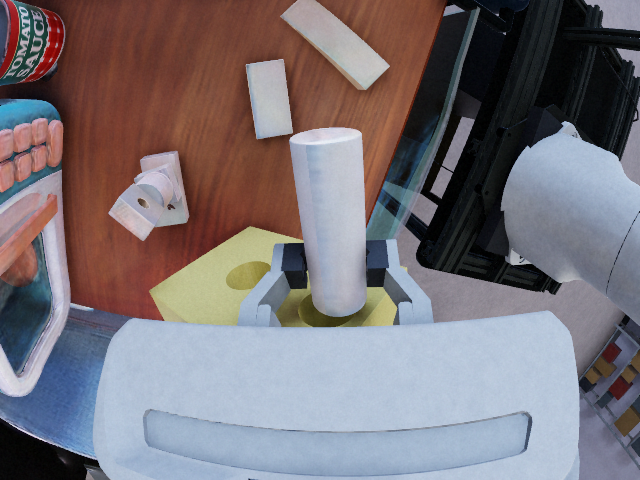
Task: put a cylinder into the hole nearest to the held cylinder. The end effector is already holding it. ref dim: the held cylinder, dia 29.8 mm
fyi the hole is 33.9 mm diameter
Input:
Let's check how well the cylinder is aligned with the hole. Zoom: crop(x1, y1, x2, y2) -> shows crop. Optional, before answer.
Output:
crop(200, 50, 500, 350)
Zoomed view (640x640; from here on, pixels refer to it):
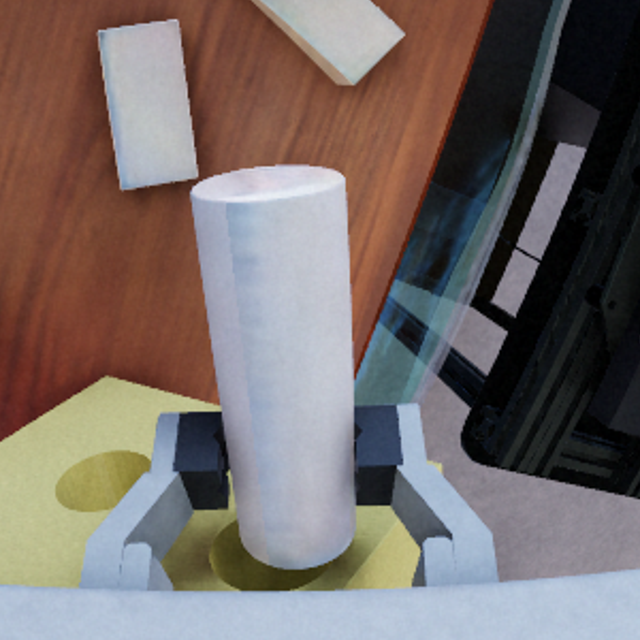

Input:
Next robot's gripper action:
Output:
Tilt the cylinder's tail end 2.4° farther from the camera, pivoting on its leading end. Shift the cylinder 7.1 mm left. Then push it straight in.
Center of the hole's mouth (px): (273, 548)
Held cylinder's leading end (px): (297, 528)
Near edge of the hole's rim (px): (278, 593)
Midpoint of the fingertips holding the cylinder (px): (289, 418)
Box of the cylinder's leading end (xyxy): [240, 492, 355, 570]
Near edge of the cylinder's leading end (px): (304, 569)
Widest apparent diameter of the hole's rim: 128 px
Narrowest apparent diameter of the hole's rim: 84 px
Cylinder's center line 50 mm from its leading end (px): (283, 356)
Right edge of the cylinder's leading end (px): (354, 521)
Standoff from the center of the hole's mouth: 6.3 mm
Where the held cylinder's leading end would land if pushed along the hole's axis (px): (299, 546)
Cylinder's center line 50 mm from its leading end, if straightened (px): (275, 353)
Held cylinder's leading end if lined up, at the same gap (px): (270, 530)
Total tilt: 3.0°
